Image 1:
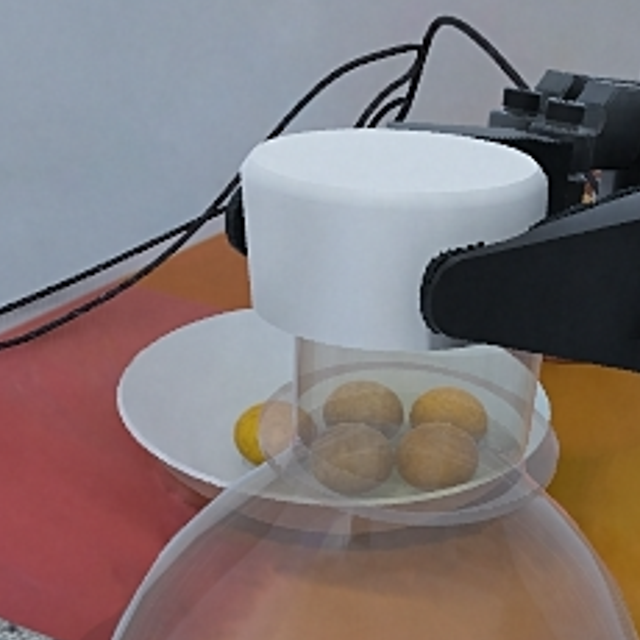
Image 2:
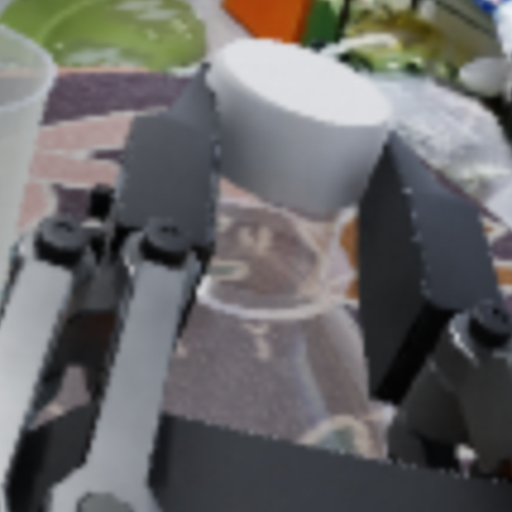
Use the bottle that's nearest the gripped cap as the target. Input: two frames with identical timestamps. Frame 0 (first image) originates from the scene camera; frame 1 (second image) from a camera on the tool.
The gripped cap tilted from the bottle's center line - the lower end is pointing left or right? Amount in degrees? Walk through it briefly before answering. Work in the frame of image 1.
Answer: Lower end at (399, 299)
10 mm back along its center line: (397, 209)
If it were straight, that would be at (405, 212)
The difference has a component of 8.2 px left
At about 9.35 px/mm, that's 8.2 / 9.35 = 0.9 mm
Its tail end leans asin(0.9 / 10) = 5° that way, so its lower end points right
Answer: right, 5 deg
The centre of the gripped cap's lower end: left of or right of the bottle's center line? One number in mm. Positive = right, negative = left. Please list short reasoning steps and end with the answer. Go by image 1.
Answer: Lower end at (399, 299), bottle at (412, 422)
Gap along the axis ≈ 16.5 mm
Pushed straight on, it lands at (389, 426)
Its miss has a component of 22.9 px left
Scale that way ≈ 8.22 px/mm
Offset = 22.9 / 8.22 = 2.8 mm
Answer: -2.8
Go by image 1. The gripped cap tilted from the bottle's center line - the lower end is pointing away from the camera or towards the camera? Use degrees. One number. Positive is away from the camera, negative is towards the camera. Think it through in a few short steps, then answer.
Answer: Lower end at (399, 299)
10 mm back along its center line: (397, 209)
If it were straight, that would be at (405, 212)
The difference has a component of 2.5 px away from the camera
At about 3.13 px/mm, that's 2.5 / 3.13 = 0.8 mm
Its tail end leans asin(0.8 / 10) = 5° that way, so its lower end points towards the camera
Answer: -5
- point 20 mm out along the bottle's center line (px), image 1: (426, 268)
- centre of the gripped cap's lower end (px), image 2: (277, 158)
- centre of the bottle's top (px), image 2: (253, 247)
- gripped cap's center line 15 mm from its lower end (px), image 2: (306, 82)
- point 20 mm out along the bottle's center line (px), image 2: (277, 148)
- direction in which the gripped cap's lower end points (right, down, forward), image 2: [-0.32, 0.86, 0.38]
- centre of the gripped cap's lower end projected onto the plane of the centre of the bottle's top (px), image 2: (257, 238)
